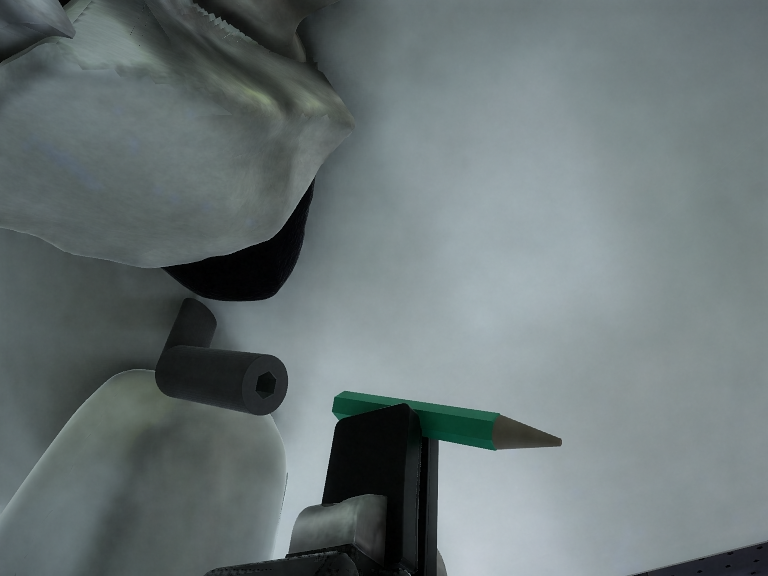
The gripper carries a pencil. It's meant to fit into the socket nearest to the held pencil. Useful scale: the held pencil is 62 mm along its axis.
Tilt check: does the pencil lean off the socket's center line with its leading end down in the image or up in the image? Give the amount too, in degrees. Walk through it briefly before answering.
Leading end at [340, 405]
50 mm back along its center line: [507, 433]
If it were straight, that would be at [507, 434]
The difference has a component of 0.6 px up in the image
At about 4.58 px/mm, that's 0.6 / 4.58 = 0.1 mm
Its rear end leans asin(0.1 / 50) = 0° that way
Answer: 0°
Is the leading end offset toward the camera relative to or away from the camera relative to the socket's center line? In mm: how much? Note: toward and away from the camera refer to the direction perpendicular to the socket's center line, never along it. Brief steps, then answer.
Leading end at [340, 405], socket at [266, 385]
Gap along the axis ≈ 34.8 mm
Pushed straight in, it lands at [258, 391]
Its miss has a component of 5.7 px toward the camera
Scale that way ≈ 2.37 px/mm
Offset = 5.7 / 2.37 = 2.4 mm
Answer: toward, 2.4 mm
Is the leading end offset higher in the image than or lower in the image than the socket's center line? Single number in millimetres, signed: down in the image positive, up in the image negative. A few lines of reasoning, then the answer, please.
Leading end at [340, 405], socket at [266, 385]
Gap along the axis ≈ 34.8 mm
Pushed straight in, it lands at [258, 391]
Its miss has a component of 7.5 px down in the image
Scale that way ≈ 3.18 px/mm
Offset = 7.5 / 3.18 = 2.4 mm
Answer: 2.4
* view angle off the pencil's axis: 50°
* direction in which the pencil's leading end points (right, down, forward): [-0.80, 0.01, 0.60]
